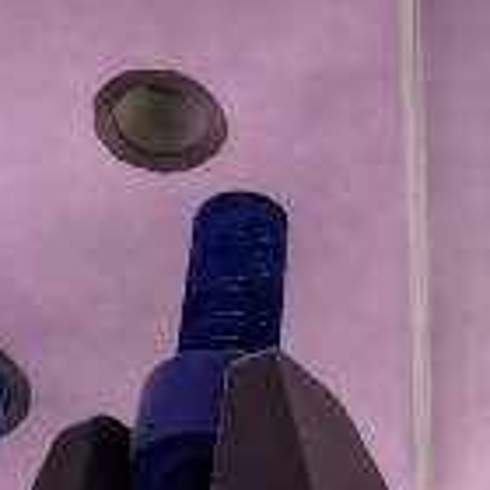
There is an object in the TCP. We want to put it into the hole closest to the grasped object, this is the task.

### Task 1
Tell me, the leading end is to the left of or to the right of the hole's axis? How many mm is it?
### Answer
right, 8.8 mm
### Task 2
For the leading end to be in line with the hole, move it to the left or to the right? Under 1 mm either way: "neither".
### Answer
left
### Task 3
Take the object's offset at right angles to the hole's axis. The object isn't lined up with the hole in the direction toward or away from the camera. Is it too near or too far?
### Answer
Too near
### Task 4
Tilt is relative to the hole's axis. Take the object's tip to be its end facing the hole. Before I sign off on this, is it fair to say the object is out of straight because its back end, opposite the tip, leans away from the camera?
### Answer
Yes
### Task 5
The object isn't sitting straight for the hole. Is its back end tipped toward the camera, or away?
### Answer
Away
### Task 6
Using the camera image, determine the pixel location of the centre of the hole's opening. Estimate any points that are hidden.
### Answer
(159, 122)
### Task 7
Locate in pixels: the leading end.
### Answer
(241, 220)
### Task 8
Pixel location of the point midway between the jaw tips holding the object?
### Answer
(196, 418)
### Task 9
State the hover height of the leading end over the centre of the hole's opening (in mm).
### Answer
15.8 mm
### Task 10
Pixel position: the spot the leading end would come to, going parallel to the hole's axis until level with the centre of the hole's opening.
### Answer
(256, 107)
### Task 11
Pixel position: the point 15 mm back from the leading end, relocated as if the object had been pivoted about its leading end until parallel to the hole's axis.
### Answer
(225, 347)
